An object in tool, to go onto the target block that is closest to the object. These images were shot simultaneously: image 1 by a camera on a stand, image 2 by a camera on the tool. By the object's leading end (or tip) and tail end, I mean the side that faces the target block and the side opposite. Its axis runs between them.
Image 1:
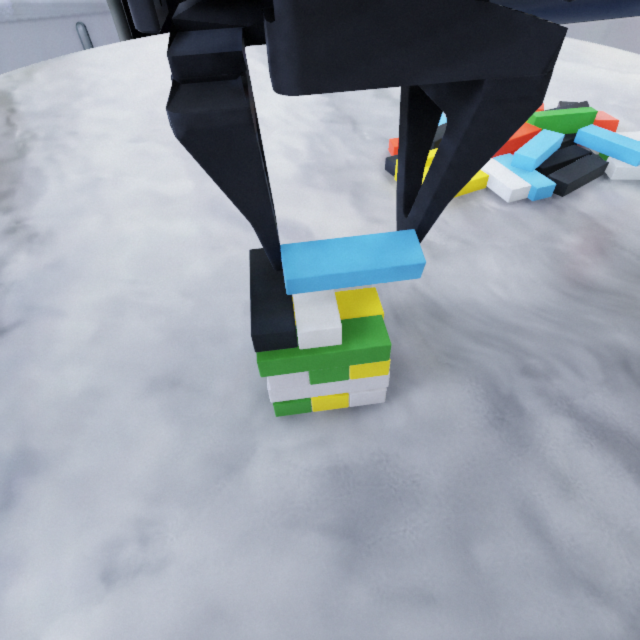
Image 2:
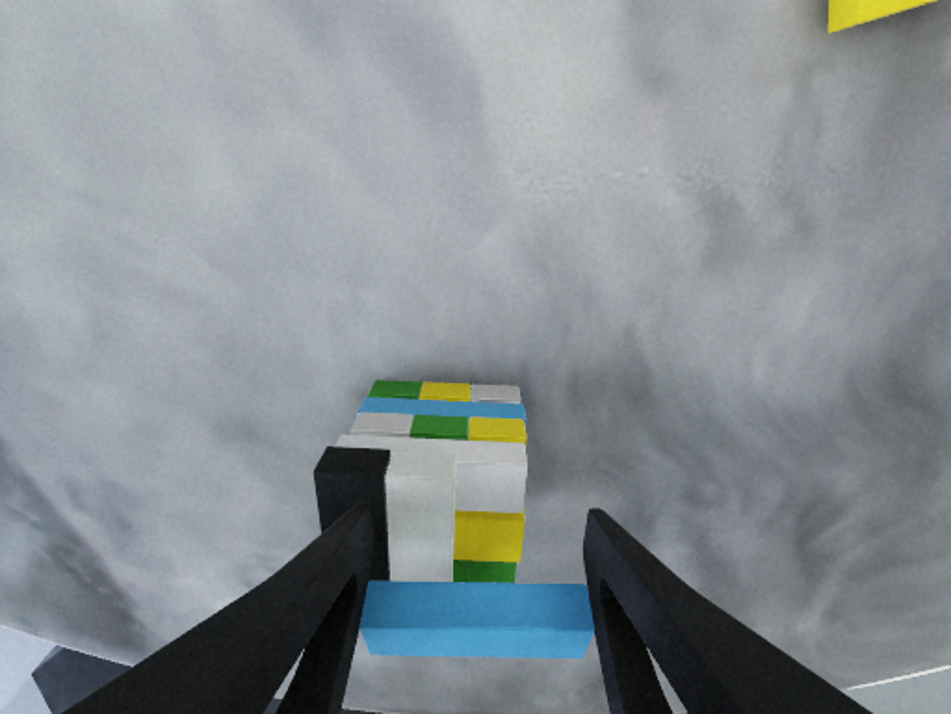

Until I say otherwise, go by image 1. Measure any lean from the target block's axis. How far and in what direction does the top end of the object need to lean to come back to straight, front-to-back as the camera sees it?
13° away from the camera
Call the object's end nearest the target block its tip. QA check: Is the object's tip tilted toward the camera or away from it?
The tip is tilted 13° away from the camera.
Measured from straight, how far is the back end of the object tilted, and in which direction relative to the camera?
13°, toward the camera
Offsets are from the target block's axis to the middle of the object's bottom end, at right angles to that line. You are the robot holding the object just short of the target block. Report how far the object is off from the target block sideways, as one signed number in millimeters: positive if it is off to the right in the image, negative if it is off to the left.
-3 mm
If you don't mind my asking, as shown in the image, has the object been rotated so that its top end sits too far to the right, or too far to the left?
Its top end sits 4° too far to the right.
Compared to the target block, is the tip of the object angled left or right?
Left.
